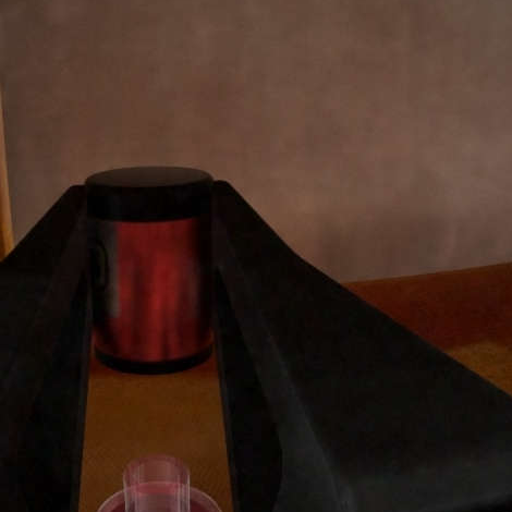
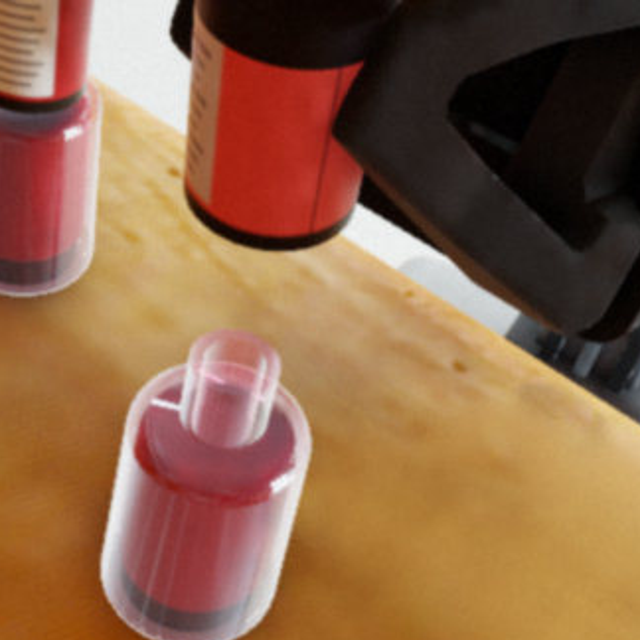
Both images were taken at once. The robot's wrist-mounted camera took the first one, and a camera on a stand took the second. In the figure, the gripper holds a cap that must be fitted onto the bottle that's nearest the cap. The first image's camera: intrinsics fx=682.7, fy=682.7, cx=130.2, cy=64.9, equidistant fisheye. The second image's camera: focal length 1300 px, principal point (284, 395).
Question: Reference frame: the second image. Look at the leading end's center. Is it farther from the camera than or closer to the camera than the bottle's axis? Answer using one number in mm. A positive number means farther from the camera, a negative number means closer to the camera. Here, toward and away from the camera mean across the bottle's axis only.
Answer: 0.5
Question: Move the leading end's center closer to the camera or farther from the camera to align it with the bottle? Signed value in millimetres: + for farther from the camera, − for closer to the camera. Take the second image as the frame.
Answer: -0.5
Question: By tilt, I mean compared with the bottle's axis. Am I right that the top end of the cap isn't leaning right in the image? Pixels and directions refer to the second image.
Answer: Yes
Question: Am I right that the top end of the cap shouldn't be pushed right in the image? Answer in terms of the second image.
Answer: No
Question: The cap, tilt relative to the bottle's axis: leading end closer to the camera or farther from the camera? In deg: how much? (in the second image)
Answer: farther, 4 degrees
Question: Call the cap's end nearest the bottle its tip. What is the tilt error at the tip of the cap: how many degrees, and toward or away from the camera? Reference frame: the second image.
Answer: 4° away from the camera
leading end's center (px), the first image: (153, 348)
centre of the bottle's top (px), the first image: (156, 473)
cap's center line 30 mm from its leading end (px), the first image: (148, 186)
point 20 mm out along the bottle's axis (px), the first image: (152, 393)
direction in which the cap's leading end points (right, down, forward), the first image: [0.03, 1.00, 0.01]
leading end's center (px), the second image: (270, 190)
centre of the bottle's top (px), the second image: (235, 361)
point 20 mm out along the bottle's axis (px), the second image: (258, 254)
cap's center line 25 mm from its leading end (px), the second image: (294, 18)
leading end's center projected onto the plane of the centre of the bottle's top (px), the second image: (233, 358)
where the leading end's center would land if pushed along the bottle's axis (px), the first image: (158, 474)
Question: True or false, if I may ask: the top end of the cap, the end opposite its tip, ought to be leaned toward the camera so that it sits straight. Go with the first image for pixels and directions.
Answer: True
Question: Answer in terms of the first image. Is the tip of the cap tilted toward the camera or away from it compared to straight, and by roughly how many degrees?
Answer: Toward the camera, 5°
